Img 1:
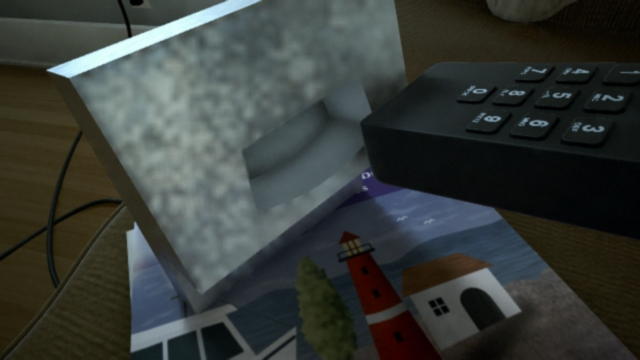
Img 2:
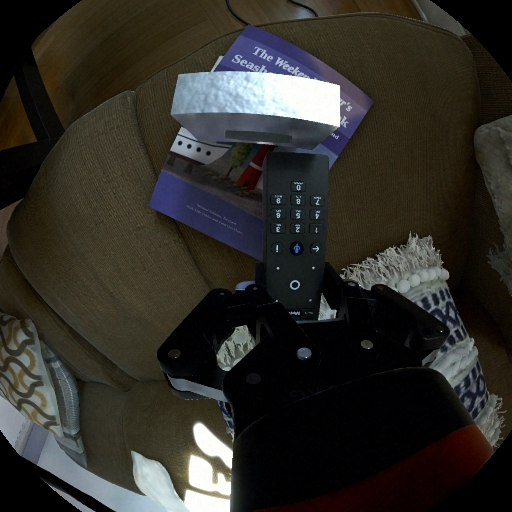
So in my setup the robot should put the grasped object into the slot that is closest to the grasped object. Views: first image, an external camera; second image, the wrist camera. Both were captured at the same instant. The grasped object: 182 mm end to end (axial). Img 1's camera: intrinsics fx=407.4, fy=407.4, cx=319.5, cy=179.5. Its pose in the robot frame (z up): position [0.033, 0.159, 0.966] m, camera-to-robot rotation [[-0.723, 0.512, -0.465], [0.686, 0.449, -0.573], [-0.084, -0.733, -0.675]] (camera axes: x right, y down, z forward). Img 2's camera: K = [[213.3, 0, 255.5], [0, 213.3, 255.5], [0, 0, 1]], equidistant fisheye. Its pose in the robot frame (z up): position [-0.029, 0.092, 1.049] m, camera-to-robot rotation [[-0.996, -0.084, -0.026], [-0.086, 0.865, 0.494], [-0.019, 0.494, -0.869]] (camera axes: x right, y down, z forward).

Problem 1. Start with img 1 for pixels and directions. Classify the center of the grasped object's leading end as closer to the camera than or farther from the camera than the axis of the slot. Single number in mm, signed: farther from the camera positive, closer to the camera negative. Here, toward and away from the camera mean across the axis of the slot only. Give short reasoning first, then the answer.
Img 1: leading end at (404, 122), slot at (316, 145)
Img 2: leading end at (295, 154), slot at (258, 136)
Let g be the gap along the axis, d the offset away from img 1's camera, and s the offset downward in img 1
s ≈ -12.6 mm
In img 1 it looks 24.2 mm out along the axis: 0.66 g + 0.75 d + 0.06 s = 24.2
In img 2 it looks 9.8 mm out along the axis: 0.96 g + 0.17 d + 0.24 s = 9.8
Solving: g = 8.8 mm, d = 25.5 mm
Final answer: 25.5

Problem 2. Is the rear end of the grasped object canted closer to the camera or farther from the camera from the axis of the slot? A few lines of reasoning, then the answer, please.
If it were straight, the grasped object would be seen about 52° from end-on
It's seen about 56° from end-on
Its rear end leans 56 - 52 = 4° farther from the camera, so its leading end points closer to the camera
Final answer: Farther

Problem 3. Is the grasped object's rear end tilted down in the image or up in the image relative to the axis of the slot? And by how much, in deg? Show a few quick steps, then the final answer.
Leading end at (404, 122)
50 mm back along its center line: (589, 142)
If it were straight, that would be at (581, 154)
The difference has a component of 14.3 px up in the image
At about 4.55 px/mm, that's 14.3 / 4.55 = 3.1 mm
Its rear end leans asin(3.1 / 50) = 4° that way, so its leading end points down in the image
Final answer: Up, 4°
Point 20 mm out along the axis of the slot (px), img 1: (366, 160)
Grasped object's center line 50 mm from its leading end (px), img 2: (295, 222)
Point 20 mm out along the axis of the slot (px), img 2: (255, 164)
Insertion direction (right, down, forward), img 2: [0.09, -0.96, -0.26]
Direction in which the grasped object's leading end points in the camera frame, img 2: [0.00, -0.97, -0.24]
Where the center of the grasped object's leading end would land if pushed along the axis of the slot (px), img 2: (296, 143)
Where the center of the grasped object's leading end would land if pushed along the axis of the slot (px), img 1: (382, 118)

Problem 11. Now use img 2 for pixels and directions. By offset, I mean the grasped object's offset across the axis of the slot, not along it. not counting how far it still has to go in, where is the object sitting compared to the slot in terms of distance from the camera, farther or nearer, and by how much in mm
farther, 7.2 mm

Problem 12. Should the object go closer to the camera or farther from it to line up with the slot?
Closer
